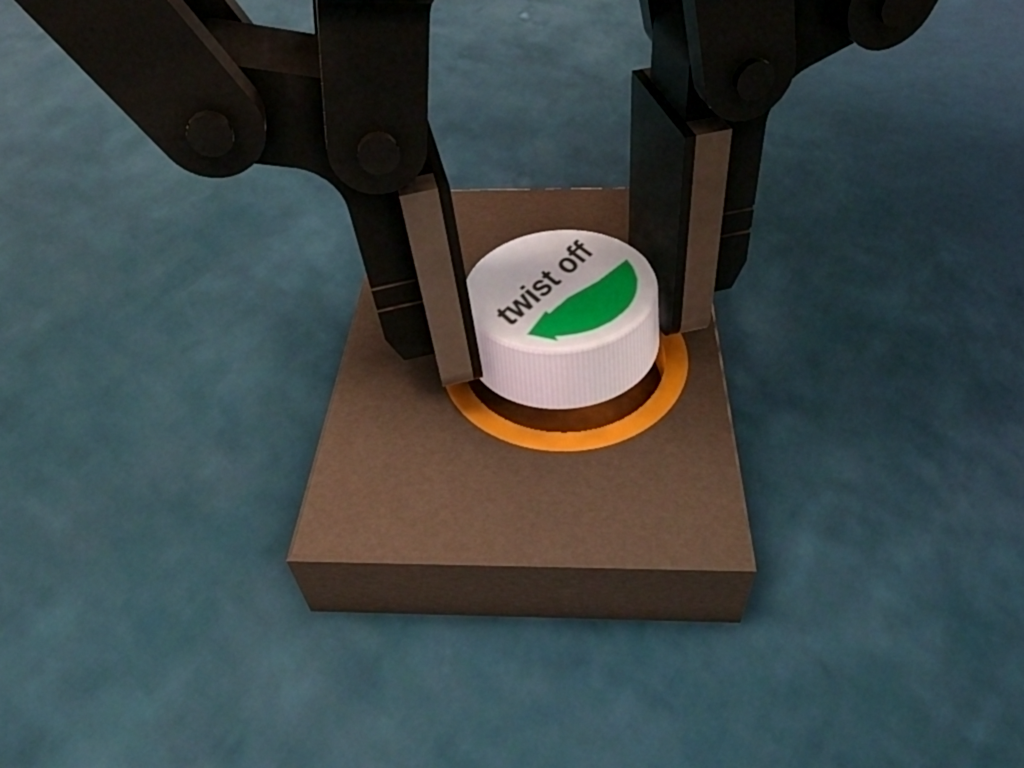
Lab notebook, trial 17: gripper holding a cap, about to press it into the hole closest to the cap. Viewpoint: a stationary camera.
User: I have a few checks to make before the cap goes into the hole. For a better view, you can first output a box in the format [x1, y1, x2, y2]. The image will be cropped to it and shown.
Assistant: [380, 160, 770, 550]
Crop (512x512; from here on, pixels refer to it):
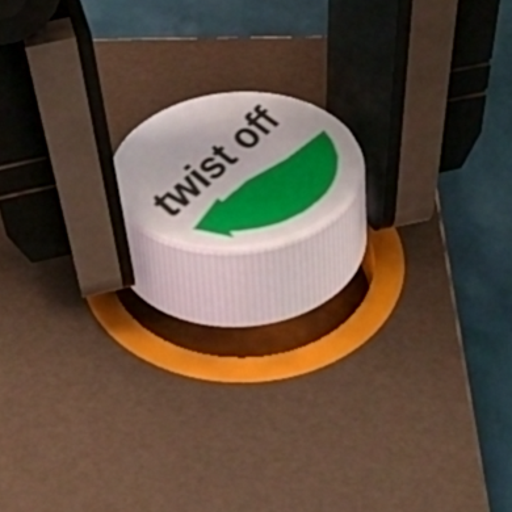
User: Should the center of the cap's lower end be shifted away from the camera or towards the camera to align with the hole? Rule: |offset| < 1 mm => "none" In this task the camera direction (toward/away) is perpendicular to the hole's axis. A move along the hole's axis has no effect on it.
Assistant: none
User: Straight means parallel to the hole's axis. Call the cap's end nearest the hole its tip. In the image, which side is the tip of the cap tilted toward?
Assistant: Right
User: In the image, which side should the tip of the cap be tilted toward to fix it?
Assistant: Left
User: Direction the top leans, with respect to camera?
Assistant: Away from the camera.
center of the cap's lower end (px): (239, 236)
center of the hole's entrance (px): (240, 255)
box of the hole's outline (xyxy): [110, 169, 374, 357]
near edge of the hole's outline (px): (242, 357)
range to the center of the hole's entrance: 14.6 cm
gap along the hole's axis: 3.5 mm
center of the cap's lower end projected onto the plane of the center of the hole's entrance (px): (239, 255)
